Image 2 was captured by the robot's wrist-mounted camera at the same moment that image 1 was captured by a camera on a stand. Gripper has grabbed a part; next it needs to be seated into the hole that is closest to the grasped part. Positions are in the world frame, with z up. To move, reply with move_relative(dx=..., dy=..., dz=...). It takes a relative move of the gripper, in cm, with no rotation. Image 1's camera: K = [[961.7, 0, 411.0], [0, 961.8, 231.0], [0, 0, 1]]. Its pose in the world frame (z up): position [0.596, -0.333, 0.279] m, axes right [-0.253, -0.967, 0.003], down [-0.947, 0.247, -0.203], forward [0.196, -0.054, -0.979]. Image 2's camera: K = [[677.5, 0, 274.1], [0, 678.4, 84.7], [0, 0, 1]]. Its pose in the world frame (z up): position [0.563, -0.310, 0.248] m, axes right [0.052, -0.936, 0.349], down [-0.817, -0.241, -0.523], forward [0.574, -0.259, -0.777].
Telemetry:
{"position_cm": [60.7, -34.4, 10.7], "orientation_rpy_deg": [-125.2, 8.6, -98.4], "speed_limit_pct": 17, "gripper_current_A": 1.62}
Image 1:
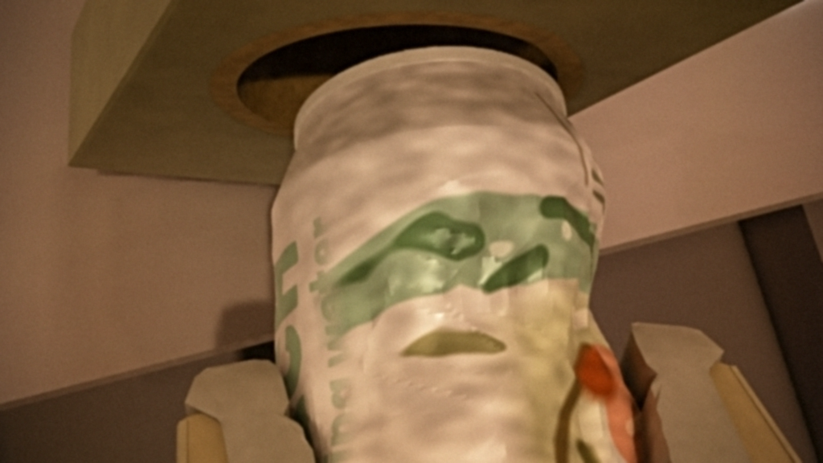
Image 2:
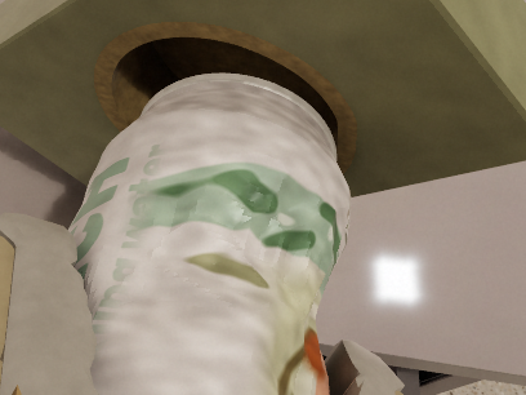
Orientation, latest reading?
[-125.2, 8.6, -98.4]
